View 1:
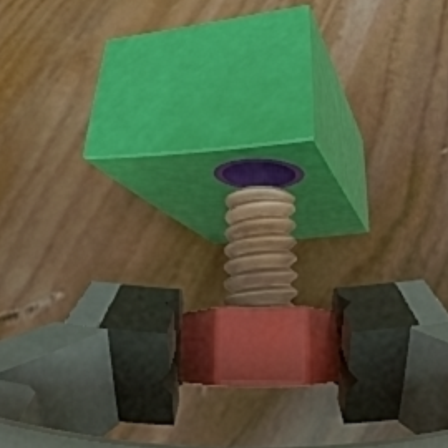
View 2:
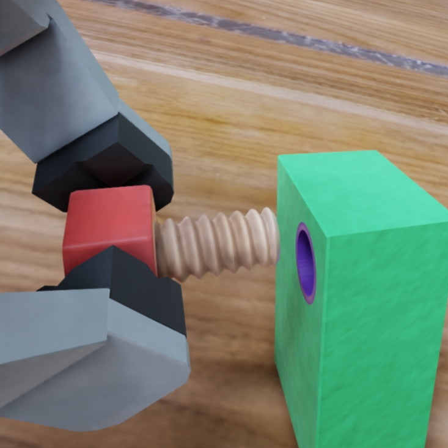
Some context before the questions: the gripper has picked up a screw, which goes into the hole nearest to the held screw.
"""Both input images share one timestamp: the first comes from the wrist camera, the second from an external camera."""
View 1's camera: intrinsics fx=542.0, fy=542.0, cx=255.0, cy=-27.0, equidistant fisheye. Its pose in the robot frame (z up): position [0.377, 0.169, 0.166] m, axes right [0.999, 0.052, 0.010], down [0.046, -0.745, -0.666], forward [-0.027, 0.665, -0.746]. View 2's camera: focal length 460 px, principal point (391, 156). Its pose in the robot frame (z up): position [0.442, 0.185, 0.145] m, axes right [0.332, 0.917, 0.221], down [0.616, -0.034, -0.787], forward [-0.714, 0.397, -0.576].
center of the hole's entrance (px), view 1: (259, 175)
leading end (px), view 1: (260, 194)
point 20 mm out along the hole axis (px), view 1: (256, 273)
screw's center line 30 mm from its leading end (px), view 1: (261, 363)
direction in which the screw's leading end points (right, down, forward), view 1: [0.00, -0.75, 0.67]
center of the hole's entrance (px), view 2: (305, 262)
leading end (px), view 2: (274, 236)
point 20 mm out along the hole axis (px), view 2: (208, 277)
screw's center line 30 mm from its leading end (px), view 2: (101, 261)
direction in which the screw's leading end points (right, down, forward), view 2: [0.90, -0.07, 0.44]
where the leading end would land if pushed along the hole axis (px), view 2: (310, 232)
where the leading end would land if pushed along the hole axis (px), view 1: (261, 156)
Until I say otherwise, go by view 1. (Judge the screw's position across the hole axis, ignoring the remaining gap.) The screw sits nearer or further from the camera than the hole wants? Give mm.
Nearer, 10.0 mm.
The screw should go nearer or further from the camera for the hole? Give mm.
Further, 10.0 mm.
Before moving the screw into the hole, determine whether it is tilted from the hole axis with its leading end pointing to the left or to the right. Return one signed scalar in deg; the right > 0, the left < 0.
-2
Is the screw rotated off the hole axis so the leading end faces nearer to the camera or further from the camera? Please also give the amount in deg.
0°
